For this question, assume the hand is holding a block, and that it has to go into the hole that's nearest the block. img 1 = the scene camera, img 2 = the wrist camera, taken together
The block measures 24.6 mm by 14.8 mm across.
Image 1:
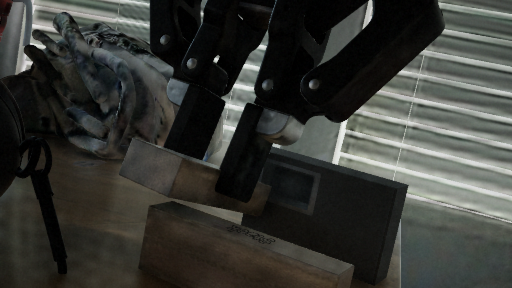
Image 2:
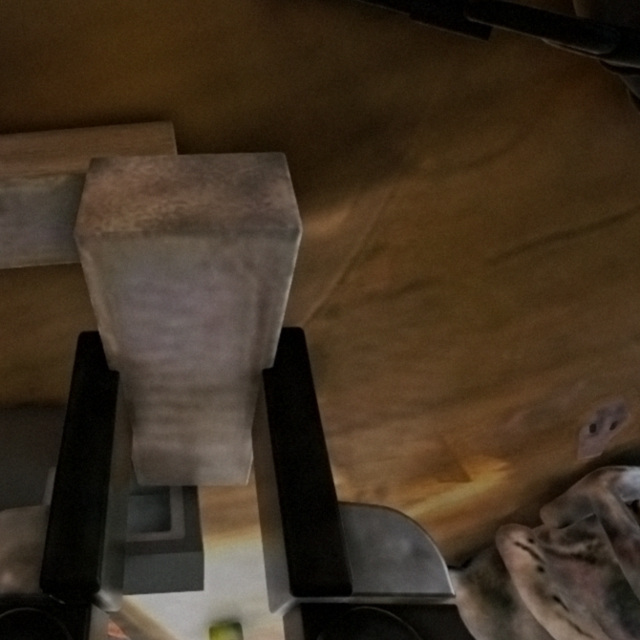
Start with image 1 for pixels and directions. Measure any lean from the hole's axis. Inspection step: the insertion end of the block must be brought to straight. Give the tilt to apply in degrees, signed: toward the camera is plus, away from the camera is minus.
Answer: 7°

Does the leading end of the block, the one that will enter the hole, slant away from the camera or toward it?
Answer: away

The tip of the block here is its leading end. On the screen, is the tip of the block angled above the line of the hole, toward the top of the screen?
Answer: No

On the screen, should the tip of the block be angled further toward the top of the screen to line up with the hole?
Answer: Yes

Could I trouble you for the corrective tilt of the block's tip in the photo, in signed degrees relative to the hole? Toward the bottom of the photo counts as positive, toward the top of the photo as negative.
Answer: -12°

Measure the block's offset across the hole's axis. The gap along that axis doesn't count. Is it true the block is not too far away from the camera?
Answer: No

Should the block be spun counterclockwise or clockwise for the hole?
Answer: Counterclockwise
